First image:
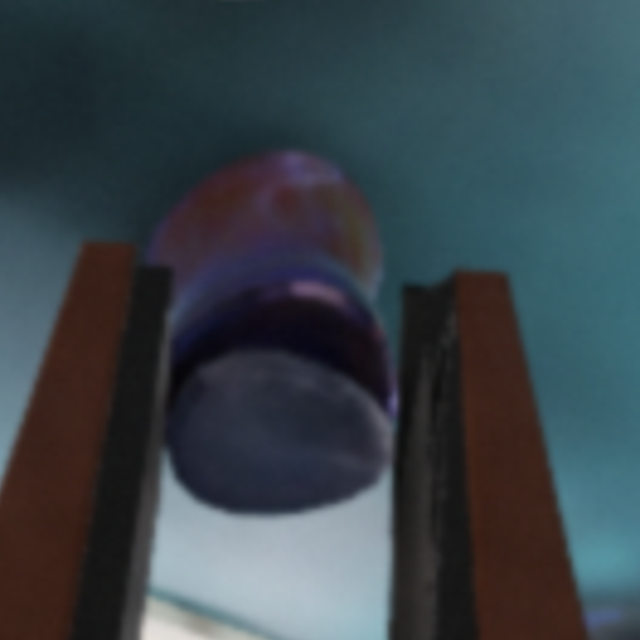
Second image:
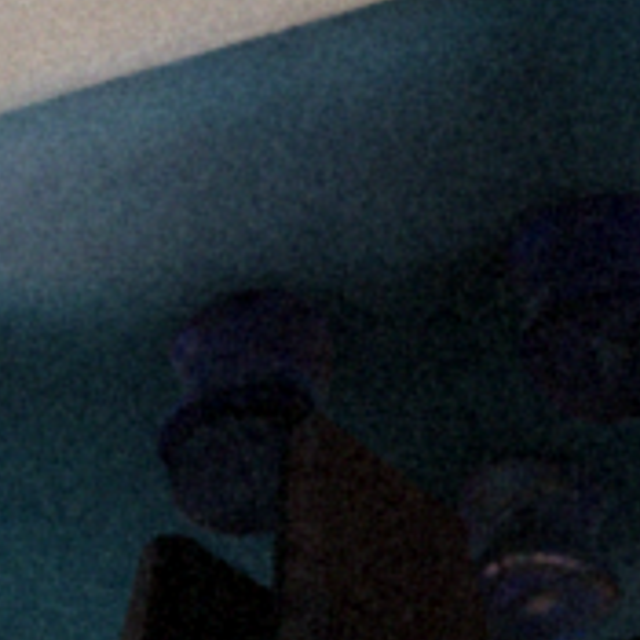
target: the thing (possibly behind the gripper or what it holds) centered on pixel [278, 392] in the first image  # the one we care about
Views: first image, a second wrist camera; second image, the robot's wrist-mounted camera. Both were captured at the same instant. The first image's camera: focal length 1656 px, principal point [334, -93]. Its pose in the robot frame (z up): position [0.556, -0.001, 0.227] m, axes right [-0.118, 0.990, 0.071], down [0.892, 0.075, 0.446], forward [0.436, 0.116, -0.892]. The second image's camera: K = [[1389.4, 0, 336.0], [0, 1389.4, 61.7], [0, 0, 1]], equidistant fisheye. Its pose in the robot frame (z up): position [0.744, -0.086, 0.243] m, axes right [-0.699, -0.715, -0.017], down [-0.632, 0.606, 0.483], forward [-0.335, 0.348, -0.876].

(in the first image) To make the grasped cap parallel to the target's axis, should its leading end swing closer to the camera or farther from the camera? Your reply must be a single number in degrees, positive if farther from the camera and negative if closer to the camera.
3

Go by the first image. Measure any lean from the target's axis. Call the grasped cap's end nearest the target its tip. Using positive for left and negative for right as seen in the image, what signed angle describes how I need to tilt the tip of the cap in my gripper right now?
5°

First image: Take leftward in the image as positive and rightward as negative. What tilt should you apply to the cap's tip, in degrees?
5°
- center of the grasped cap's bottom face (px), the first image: [276, 431]
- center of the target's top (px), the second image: [246, 454]
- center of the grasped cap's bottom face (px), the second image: [245, 477]
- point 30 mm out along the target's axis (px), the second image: [229, 634]
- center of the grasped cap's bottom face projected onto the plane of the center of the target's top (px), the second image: [247, 452]
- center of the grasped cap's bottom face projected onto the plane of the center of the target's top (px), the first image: [274, 393]

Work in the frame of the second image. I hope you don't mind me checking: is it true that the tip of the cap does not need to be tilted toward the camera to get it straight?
No

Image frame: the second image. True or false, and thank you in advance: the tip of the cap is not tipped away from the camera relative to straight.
False
